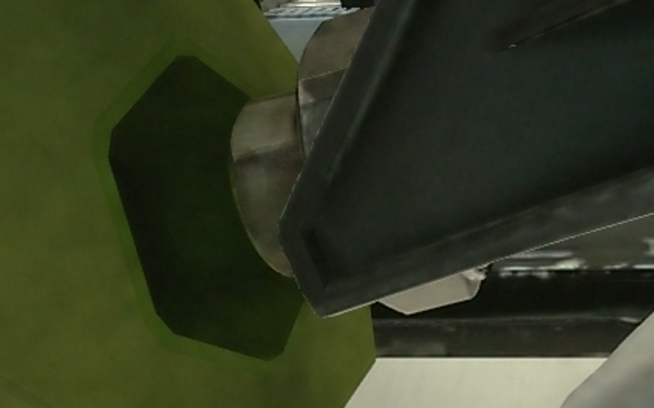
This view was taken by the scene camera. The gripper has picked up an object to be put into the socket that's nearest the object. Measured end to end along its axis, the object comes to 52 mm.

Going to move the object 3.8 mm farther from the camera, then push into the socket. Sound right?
No. That move goes the wrong way. Swing the object's back end 8° closer to the camera, pivoting on its leading end. Move the object 3.8 mm closer to the camera. Then slide it straight in.

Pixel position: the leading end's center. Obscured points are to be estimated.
[272, 194]

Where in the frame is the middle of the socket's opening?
[231, 209]

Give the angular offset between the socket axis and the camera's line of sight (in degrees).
56

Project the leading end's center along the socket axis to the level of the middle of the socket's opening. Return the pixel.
[245, 201]

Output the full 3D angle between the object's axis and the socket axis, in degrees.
8
